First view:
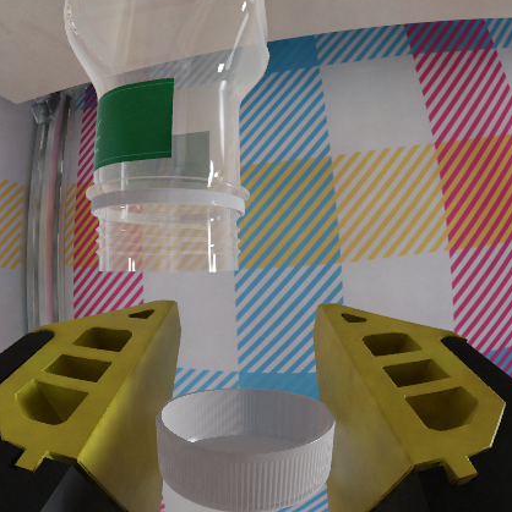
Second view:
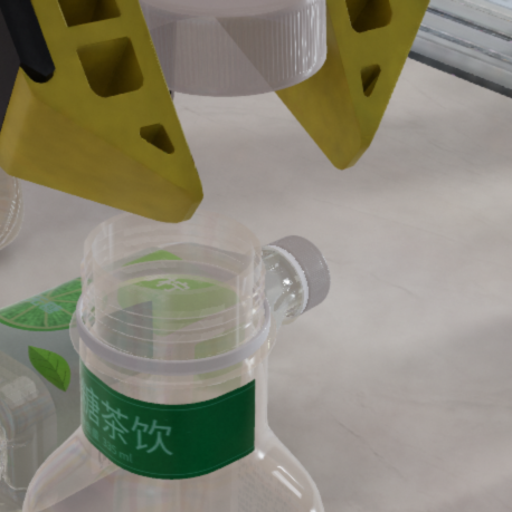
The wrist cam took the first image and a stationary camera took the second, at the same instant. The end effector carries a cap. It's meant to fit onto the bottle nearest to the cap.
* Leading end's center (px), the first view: [245, 414]
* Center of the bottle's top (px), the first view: [168, 271]
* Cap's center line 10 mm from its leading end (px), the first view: [244, 450]
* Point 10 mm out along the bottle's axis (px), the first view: [170, 310]
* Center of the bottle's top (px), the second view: [173, 248]
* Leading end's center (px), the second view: [225, 52]
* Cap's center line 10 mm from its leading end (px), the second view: [222, 3]
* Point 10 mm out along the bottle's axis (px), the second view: [173, 204]
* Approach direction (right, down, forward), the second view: [-0.10, 0.79, 0.60]
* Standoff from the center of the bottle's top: 34.4 mm
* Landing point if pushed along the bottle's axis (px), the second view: [222, 206]
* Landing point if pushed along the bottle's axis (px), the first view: [237, 270]

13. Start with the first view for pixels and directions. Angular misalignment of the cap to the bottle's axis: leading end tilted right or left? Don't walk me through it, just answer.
Right

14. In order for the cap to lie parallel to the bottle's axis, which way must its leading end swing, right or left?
Left

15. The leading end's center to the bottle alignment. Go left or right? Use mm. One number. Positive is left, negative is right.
16.4

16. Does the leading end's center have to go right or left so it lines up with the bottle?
Left

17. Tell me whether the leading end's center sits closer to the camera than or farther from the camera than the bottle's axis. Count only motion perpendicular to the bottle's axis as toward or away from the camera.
Closer

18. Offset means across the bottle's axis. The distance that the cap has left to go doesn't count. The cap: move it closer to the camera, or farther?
Farther

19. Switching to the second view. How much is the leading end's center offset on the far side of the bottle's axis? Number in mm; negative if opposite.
18.2

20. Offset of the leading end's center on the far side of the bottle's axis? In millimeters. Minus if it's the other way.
18.2

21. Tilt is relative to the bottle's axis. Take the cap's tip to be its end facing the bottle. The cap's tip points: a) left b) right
b

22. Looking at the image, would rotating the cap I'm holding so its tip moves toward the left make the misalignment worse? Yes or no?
No
